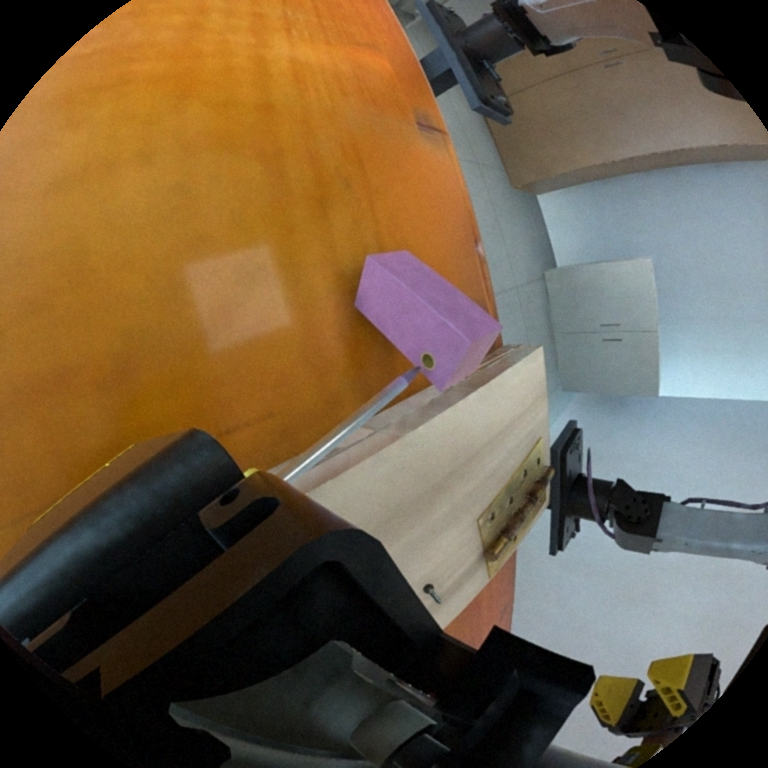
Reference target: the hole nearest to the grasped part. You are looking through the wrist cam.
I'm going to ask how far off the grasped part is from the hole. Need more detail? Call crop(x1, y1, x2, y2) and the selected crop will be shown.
crop(350, 320, 450, 420)
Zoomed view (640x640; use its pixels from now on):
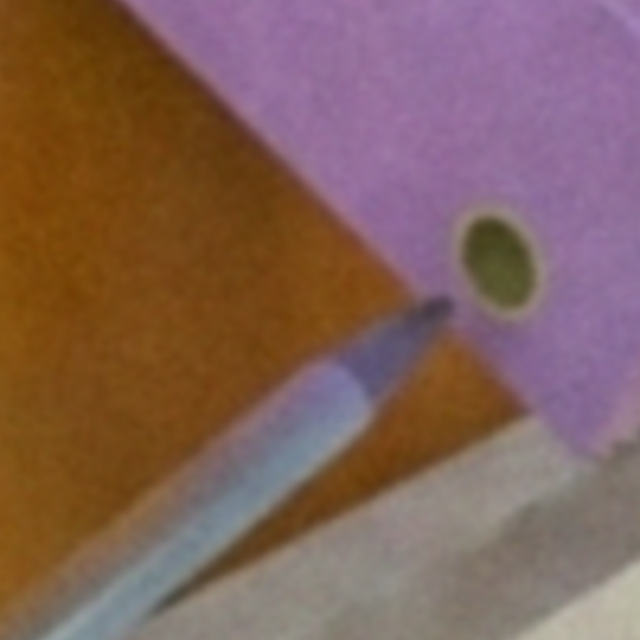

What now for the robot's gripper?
Swing the grasped part's tail end 10 degrees up in the image, pivoting on its leading end. Shift the grasped part 1 mm up in the image and 3 mm toward the camera. Then guide it straight in.

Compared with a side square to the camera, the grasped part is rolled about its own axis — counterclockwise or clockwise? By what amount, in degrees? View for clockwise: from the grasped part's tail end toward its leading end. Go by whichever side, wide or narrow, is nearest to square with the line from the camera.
Can't tell exactly from this view: probably between 3 degrees counterclockwise and 31 degrees counterclockwise. I'd look again from closer, or from another side.

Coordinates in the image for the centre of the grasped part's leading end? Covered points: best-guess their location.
[448, 304]

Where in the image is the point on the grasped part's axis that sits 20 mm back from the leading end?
[270, 451]

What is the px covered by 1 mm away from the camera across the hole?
9.8

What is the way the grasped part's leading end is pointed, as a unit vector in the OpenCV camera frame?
[0.64, -0.50, 0.58]

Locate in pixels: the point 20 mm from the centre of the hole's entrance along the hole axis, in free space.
[291, 361]

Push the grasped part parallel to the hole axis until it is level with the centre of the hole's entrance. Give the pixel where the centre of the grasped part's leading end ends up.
[476, 291]
